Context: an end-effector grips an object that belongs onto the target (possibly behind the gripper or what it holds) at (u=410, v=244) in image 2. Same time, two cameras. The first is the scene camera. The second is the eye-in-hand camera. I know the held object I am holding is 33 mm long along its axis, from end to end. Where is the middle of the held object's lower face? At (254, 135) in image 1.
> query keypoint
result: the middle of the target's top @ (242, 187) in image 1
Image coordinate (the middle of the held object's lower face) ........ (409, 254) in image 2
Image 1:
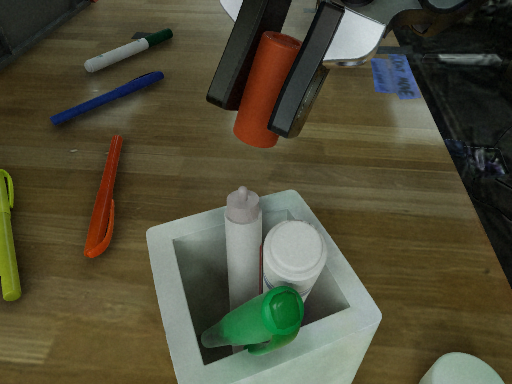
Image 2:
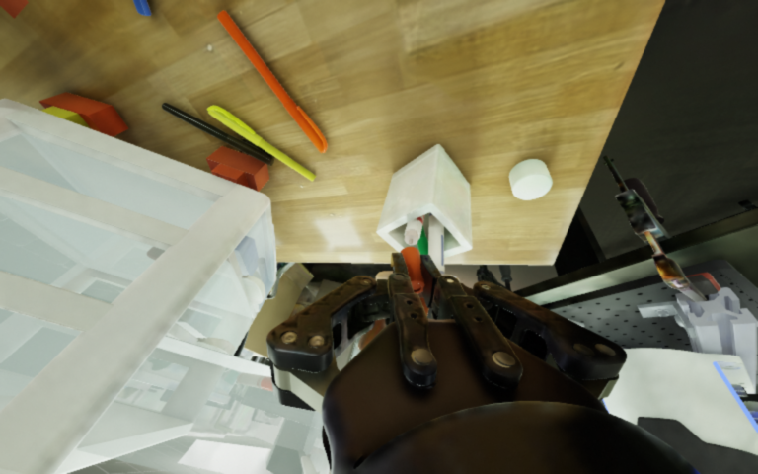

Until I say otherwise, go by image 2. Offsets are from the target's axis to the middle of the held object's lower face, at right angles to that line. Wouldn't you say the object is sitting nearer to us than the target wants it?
Yes
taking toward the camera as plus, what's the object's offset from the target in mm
+9 mm
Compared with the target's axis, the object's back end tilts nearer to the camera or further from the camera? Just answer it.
nearer
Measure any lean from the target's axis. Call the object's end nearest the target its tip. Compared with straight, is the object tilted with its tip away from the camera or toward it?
It's tilted with its tip away from the camera.
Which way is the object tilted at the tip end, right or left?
Left
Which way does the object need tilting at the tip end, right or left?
Right
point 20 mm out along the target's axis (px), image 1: (241, 142)
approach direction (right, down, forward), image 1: [0.00, 0.72, 0.69]
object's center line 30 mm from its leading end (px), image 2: (414, 284)
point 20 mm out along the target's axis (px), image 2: (406, 264)
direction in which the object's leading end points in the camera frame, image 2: [-0.01, -0.61, 0.79]
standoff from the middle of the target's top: 17 mm
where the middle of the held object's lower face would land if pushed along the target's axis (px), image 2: (412, 237)
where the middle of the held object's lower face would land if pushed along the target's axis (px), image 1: (254, 172)
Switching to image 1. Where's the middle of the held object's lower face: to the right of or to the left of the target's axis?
right
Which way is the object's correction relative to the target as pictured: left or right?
Left
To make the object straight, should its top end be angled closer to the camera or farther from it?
It should be angled closer to the camera.
